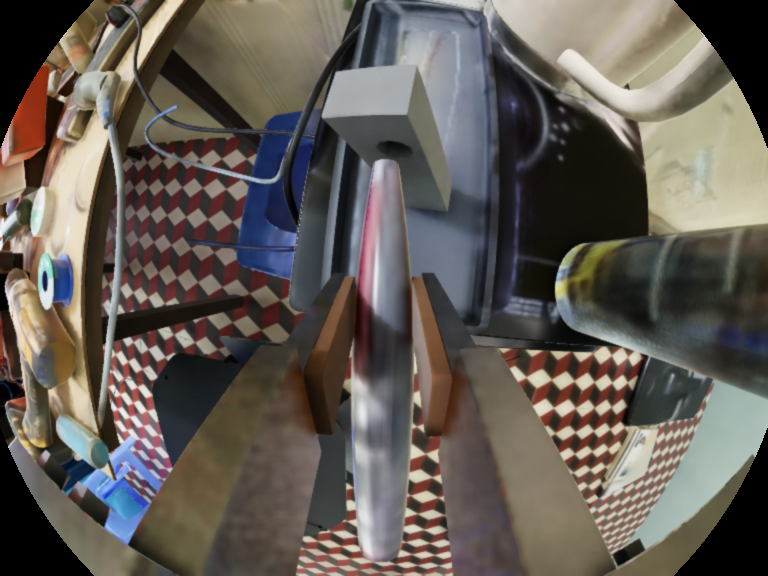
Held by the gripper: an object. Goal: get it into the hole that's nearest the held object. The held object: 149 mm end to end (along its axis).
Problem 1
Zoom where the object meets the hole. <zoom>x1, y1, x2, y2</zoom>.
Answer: <zoom>280, 90, 480, 290</zoom>
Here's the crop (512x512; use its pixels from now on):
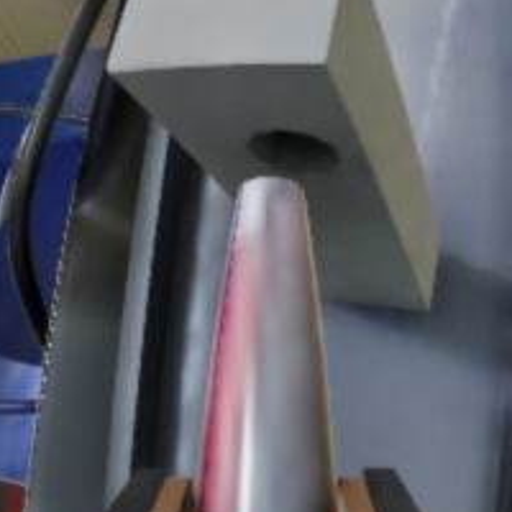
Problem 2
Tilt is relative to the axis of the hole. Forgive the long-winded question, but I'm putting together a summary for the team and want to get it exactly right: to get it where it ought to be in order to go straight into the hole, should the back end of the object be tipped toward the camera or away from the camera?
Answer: Away
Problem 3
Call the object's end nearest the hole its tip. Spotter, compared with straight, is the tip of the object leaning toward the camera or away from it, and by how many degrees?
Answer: Away from the camera, 3°
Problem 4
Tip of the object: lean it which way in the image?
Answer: Right
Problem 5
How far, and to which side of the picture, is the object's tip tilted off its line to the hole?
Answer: 9° to the left
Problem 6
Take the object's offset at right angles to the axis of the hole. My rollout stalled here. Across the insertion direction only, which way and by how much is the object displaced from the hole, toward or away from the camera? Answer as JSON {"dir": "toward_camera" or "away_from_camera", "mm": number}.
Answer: {"dir": "toward_camera", "mm": 2.7}
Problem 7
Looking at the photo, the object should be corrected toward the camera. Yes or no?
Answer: No
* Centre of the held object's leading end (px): (271, 190)
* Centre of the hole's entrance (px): (293, 152)
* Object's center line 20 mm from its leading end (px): (268, 349)
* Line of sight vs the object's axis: 66°
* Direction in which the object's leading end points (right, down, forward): [0.01, -1.00, -0.02]
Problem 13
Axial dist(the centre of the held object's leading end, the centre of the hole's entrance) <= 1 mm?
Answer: No
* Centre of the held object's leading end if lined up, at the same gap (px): (283, 200)
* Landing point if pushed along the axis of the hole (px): (281, 141)
